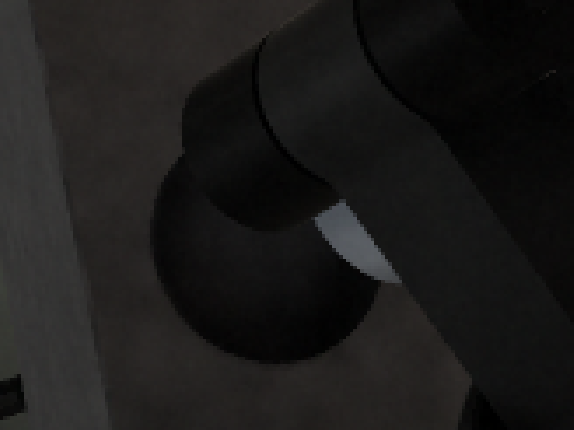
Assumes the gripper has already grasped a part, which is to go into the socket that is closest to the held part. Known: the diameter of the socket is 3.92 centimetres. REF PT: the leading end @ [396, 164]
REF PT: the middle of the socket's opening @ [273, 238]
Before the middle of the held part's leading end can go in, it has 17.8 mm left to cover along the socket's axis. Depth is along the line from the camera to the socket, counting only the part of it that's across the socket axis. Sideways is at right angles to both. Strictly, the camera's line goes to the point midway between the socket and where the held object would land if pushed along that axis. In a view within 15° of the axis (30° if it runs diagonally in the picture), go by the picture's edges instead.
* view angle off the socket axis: 33°
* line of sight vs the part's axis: 38°

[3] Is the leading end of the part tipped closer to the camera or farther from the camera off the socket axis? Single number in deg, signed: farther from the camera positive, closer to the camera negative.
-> 0

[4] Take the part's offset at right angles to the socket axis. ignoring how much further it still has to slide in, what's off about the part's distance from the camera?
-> it's too far

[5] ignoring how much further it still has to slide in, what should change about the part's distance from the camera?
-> make it closer

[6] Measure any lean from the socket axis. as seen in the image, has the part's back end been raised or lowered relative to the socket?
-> it's been lowered.

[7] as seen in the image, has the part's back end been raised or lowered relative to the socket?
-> it's been lowered.
